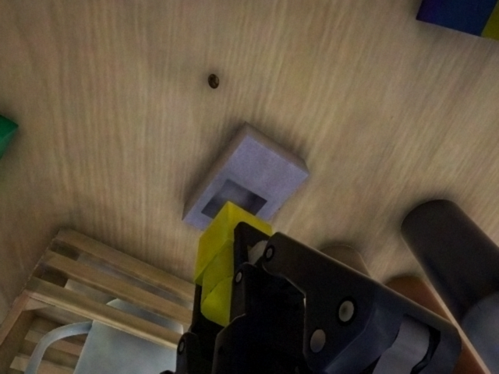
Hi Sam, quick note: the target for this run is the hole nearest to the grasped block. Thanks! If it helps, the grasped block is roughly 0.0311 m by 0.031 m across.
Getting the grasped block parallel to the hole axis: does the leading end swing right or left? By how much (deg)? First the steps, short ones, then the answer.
Leading end at (235, 232)
10 mm back along its center line: (235, 242)
If it were straight, that would be at (235, 244)
The difference has a component of 0.1 px left
At about 1.78 px/mm, that's 0.1 / 1.78 = 0.1 mm
Its back end leans asin(0.1 / 10) = 1° that way, so its leading end points right
Answer: Left, 1 degree
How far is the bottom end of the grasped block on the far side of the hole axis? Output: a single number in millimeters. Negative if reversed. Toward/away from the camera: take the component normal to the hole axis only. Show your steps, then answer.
Leading end at (235, 232), hole at (234, 206)
Gap along the axis ≈ 31.2 mm
Pushed straight in, it lands at (234, 202)
Its miss has a component of 4.1 px towards the camera
Scale that way ≈ 1.22 px/mm
Offset = 4.1 / 1.22 = 3.4 mm
Answer: -3.4
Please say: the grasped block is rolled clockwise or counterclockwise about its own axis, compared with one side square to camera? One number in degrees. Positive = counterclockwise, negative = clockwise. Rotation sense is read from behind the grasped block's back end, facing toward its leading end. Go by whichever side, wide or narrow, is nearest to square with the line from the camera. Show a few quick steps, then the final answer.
Across its leading end, its midline runs from (213, 220) to (256, 244)
Square to the camera, that would run from (208, 233) to (261, 231)
So it's rolled about 36° clockwise
Answer: -36
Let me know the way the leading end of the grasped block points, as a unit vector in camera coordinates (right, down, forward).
[-0.06, -0.43, 0.90]
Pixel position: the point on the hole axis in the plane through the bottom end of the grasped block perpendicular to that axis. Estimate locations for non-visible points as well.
(235, 237)
